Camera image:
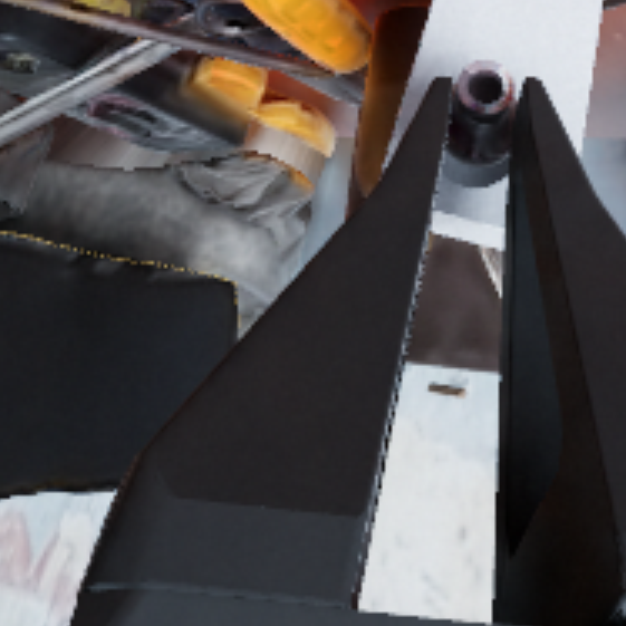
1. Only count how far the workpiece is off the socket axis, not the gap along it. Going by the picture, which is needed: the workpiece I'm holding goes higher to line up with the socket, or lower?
lower
